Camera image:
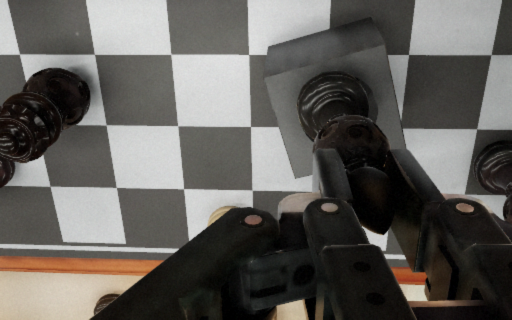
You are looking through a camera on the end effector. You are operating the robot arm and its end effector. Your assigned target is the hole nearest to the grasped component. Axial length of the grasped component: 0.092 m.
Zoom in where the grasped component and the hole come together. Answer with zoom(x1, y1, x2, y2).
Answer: zoom(170, 0, 460, 290)
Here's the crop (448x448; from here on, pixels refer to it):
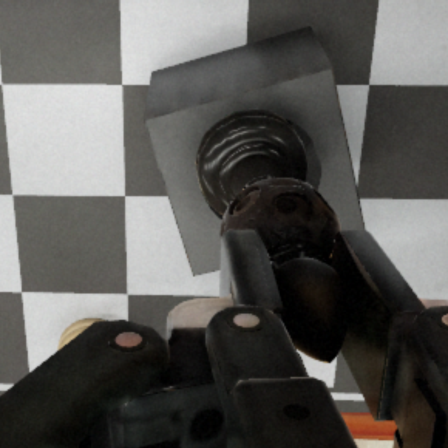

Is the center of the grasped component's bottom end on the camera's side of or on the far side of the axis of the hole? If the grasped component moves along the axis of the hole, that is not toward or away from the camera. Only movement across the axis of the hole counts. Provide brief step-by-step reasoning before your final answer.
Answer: Leading end at x=246, y=158, hole at x=259, y=175
Gap along the axis ≈ 0.9 mm
Pushed straight in, it lands at x=246, y=157
Its miss has a component of 19.8 px towards the camera
Scale that way ≈ 3.38 px/mm
Offset = 19.8 / 3.38 = 5.9 mm
Final answer: camera's side

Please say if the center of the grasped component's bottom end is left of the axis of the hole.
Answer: yes

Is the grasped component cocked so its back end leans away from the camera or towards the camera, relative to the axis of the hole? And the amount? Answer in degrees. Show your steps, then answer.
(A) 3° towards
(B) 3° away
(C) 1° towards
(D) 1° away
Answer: Leading end at x=246, y=158
50 mm back along its center line: x=281, y=248
If it were straight, that would be at x=259, y=243
The difference has a component of 9.4 px away from the camera
At about 4.04 px/mm, that's 9.4 / 4.04 = 2.3 mm
Its back end leans asin(2.3 / 50) = 3° that way, so its leading end points towards the camera
Final answer: B
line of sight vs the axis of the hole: 23°
